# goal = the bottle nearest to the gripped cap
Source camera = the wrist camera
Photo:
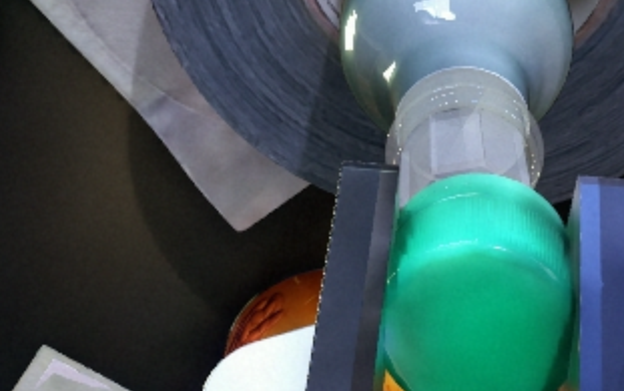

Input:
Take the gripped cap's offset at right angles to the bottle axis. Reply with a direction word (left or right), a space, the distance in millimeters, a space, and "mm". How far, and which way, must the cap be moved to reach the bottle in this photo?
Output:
left 0.7 mm

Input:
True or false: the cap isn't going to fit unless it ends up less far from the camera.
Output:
False

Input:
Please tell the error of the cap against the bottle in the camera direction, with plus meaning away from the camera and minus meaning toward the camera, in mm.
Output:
-2.1 mm

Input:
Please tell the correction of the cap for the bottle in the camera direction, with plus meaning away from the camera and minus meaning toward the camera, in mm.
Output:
+2.1 mm

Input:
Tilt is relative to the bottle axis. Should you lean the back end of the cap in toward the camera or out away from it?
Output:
away

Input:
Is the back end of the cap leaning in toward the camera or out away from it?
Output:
toward

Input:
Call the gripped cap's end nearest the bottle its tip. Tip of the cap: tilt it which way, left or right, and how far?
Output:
3° to the left
